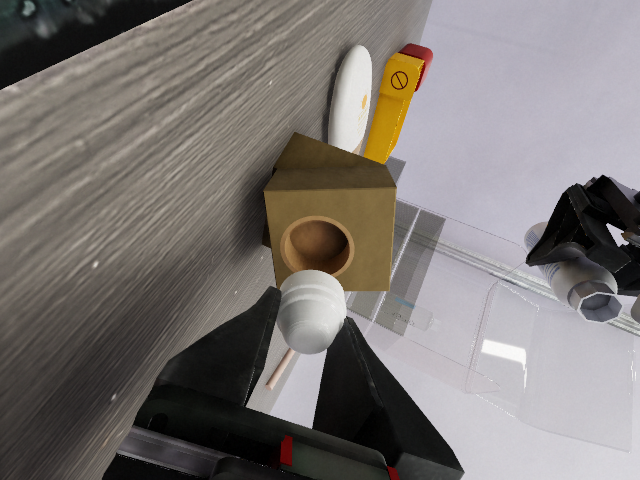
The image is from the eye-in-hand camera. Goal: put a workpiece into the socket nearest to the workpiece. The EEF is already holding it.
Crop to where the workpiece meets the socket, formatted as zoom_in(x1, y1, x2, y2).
zoom_in(200, 190, 400, 390)
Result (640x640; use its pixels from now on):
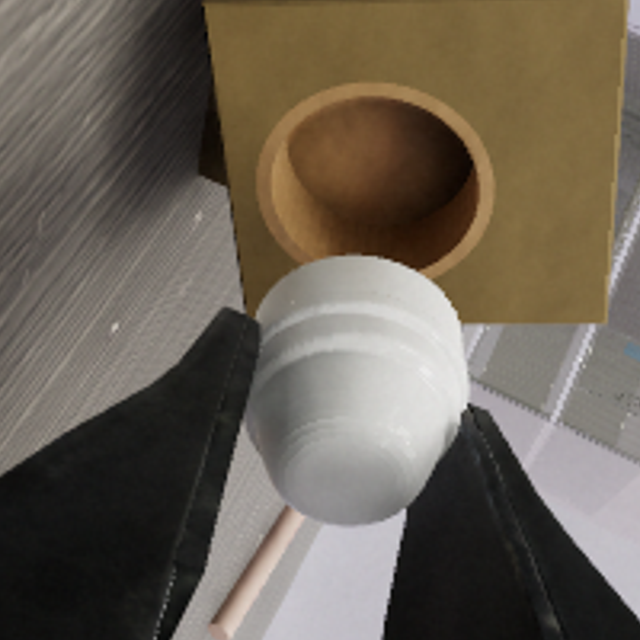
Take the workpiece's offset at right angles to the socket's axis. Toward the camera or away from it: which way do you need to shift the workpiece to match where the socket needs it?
Toward
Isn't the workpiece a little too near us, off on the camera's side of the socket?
No
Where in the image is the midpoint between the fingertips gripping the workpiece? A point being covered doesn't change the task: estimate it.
(323, 431)
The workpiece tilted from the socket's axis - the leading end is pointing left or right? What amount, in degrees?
1° left
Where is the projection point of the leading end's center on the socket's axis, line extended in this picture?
(364, 268)
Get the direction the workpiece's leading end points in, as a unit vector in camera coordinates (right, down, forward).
[0.04, -0.48, 0.88]
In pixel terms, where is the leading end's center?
(357, 340)
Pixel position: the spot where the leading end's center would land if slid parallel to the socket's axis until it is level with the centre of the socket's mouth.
(367, 257)
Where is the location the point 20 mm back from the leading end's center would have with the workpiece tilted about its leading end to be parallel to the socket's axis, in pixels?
(346, 427)
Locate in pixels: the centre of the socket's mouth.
(374, 191)
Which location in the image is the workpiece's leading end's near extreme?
(368, 254)
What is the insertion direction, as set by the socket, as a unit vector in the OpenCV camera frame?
[0.06, -0.47, 0.88]
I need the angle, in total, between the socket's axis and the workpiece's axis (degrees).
1
